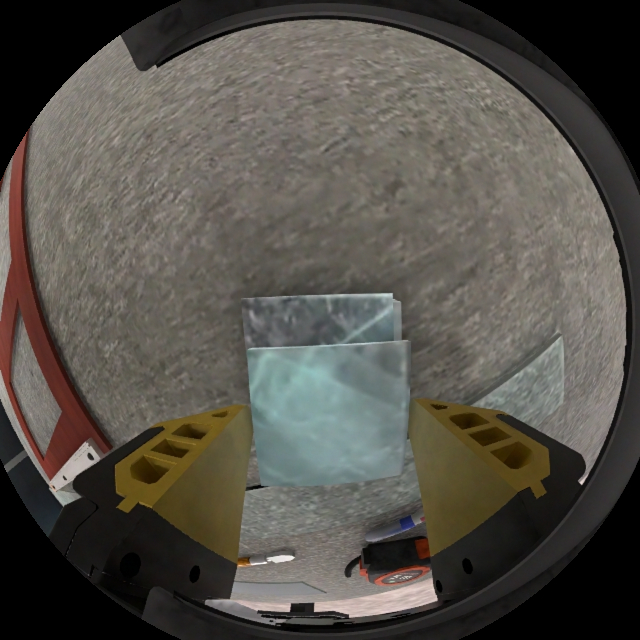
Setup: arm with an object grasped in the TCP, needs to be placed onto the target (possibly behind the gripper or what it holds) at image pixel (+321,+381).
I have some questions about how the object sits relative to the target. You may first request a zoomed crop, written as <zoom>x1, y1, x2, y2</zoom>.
<zoom>160, 160, 500, 500</zoom>
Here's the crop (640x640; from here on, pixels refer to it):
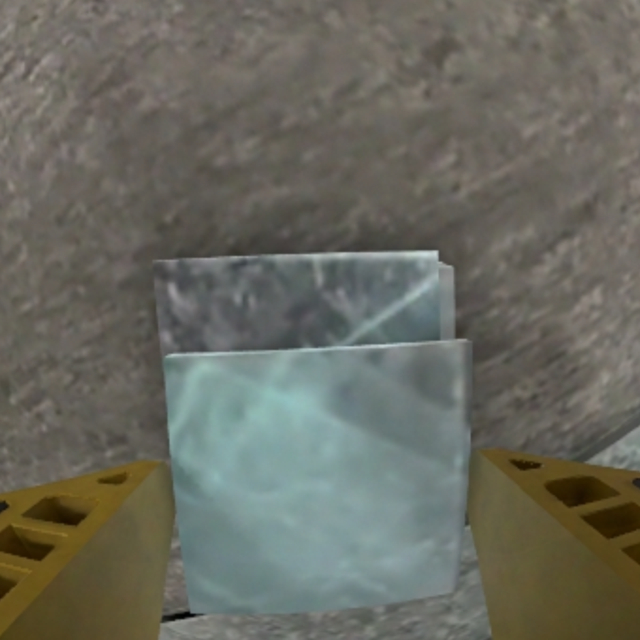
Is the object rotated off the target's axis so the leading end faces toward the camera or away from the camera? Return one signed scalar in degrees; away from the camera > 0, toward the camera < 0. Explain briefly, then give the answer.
Leading end at (320, 490)
10 mm back along its center line: (321, 509)
If it were straight, that would be at (320, 516)
The difference has a component of 6.4 px toward the camera
At about 3.75 px/mm, that's 6.4 / 3.75 = 1.7 mm
Its tail end leans asin(1.7 / 10) = 10° that way, so its leading end points away from the camera
=> 10
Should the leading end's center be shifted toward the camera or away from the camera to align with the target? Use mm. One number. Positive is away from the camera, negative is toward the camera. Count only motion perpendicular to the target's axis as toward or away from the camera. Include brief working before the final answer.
Leading end at (320, 490), target at (304, 416)
Gap along the axis ≈ 8.3 mm
Pushed straight on, it lands at (320, 471)
Its miss has a component of 55.0 px away from the camera
Scale that way ≈ 3.67 px/mm
Offset = 55.0 / 3.67 = 15.0 mm
=> -15.0
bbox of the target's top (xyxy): [150, 248, 449, 537]
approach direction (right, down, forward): [0.03, -0.17, 0.98]
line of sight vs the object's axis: 24°
